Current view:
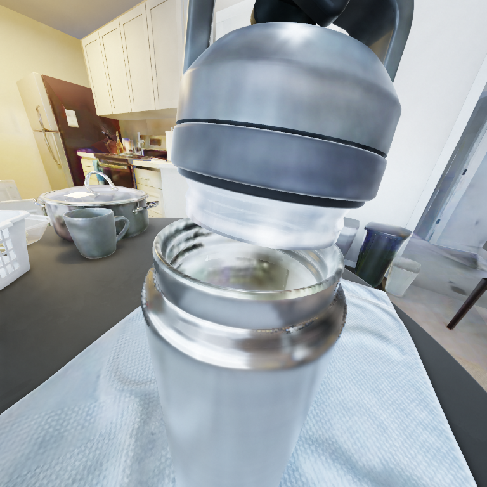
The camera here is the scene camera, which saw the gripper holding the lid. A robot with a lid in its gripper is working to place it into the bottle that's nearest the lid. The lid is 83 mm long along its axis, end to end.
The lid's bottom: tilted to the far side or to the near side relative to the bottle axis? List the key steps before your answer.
Bottom at (260, 217)
50 mm back along its center line: (287, 85)
If it were straight, that would be at (277, 83)
The difference has a component of 1.4 px to the far side
At about 1.06 px/mm, that's 1.4 / 1.06 = 1.3 mm
Its back end leans asin(1.3 / 50) = 1° that way, so its bottom points to the near side
So: near side
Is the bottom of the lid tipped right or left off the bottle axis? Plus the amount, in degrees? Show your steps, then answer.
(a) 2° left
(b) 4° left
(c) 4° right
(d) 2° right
Bottom at (260, 217)
50 mm back along its center line: (287, 85)
If it were straight, that would be at (277, 83)
The difference has a component of 11.0 px right
At about 2.79 px/mm, that's 11.0 / 2.79 = 3.9 mm
Its back end leans asin(3.9 / 50) = 4° that way, so its bottom points left
So: b
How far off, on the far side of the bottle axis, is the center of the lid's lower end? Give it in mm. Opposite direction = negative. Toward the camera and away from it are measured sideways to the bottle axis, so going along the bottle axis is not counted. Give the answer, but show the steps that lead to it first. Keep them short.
Bottom at (260, 217), bottle at (249, 235)
Gap along the axis ≈ 4.7 mm
Pushed straight in, it lands at (259, 227)
Its miss has a component of 9.6 px to the far side
Scale that way ≈ 0.78 px/mm
Offset = 9.6 / 0.78 = 12.3 mm
So: 12.3
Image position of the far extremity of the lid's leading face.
(260, 204)
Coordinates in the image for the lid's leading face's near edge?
(260, 246)
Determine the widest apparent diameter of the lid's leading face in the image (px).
154 px
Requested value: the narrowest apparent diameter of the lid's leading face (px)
41 px
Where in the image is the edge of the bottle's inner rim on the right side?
(334, 245)
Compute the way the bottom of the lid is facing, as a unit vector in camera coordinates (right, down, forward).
[-0.16, 0.90, 0.39]
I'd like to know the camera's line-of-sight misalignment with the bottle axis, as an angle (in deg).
68°
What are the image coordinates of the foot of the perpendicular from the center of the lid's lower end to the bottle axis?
(250, 225)
